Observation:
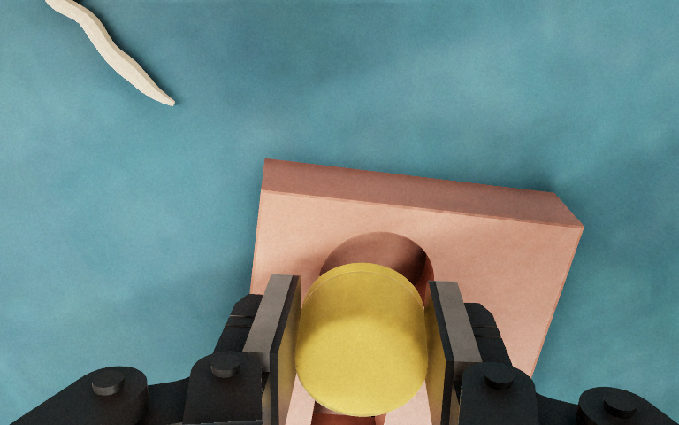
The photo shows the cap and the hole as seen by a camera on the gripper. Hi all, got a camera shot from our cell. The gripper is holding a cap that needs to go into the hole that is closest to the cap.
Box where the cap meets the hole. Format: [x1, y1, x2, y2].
[220, 145, 500, 425]
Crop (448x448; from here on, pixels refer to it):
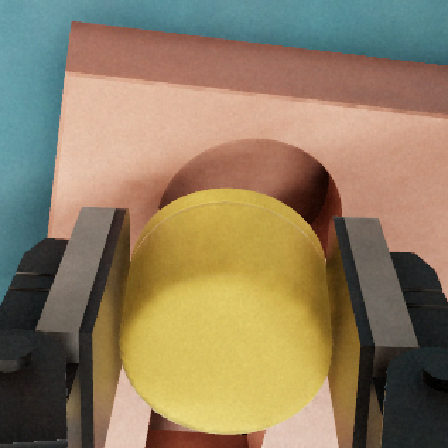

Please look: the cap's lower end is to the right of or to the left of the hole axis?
Left

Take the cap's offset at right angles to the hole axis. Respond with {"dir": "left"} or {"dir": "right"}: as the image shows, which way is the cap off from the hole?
{"dir": "left"}

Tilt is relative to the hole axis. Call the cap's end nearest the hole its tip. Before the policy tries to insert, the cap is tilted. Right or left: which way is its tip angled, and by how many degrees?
Right, 7 degrees

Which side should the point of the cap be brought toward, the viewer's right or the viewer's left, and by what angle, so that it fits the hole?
The viewer's left, 7°

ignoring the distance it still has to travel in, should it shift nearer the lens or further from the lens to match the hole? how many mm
further from the lens, 1.4 mm

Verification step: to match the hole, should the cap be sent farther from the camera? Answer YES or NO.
YES

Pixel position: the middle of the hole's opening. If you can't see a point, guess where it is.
(249, 221)

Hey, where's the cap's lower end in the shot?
(227, 273)

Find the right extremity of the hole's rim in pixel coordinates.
(341, 204)

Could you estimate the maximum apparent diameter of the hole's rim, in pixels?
186 px

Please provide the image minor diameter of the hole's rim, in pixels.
157 px

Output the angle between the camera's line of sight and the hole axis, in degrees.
33°

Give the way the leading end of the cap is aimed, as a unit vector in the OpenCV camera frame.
[0.05, -0.43, 0.90]

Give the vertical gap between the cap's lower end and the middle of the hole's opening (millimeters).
15.6 mm

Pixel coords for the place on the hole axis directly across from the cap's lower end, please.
(261, 274)

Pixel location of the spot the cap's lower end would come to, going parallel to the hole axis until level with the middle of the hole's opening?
(219, 219)

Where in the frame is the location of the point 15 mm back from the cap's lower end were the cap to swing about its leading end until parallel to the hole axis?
(237, 334)
